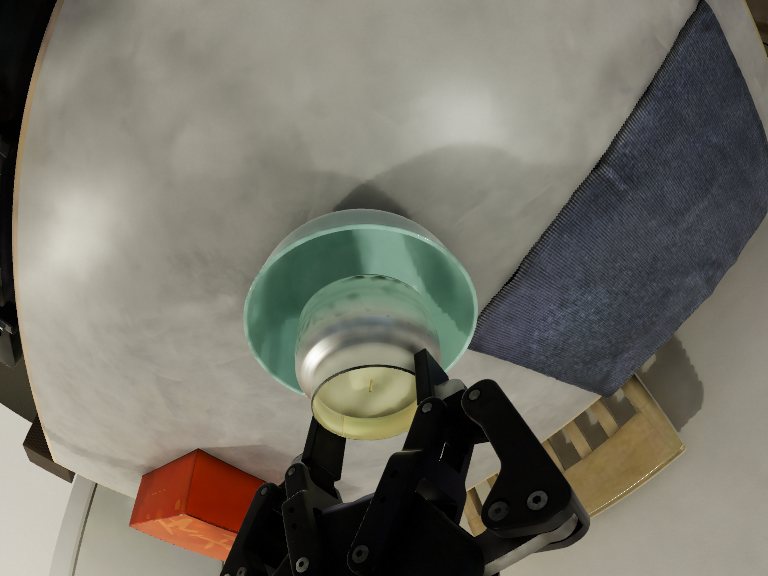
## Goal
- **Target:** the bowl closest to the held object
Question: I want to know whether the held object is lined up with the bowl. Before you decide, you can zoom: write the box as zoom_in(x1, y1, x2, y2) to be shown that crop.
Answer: zoom_in(170, 120, 620, 570)
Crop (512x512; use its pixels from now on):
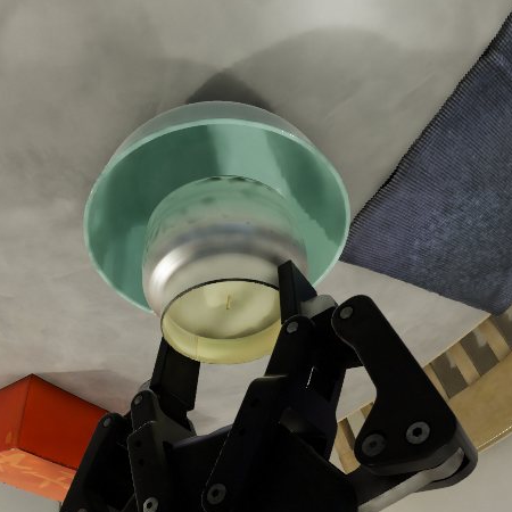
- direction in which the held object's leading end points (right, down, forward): [-0.09, -0.54, 0.83]
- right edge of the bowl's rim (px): (345, 229)
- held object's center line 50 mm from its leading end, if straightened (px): (230, 312)

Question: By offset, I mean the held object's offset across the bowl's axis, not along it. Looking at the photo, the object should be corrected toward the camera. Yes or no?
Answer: No

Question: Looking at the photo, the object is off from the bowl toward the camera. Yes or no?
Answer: Yes
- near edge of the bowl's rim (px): (207, 124)
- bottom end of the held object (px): (222, 238)
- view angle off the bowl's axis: 43 deg
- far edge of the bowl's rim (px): (227, 321)
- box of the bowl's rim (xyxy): [88, 124, 345, 322]

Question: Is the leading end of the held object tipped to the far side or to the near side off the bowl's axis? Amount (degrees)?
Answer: far side, 2 deg
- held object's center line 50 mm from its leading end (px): (228, 310)

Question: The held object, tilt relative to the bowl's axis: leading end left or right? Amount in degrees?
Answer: right, 1 deg
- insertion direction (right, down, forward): [-0.11, -0.57, 0.81]
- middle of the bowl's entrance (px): (219, 243)
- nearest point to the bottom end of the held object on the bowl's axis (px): (219, 249)
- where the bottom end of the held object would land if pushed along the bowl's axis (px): (221, 232)
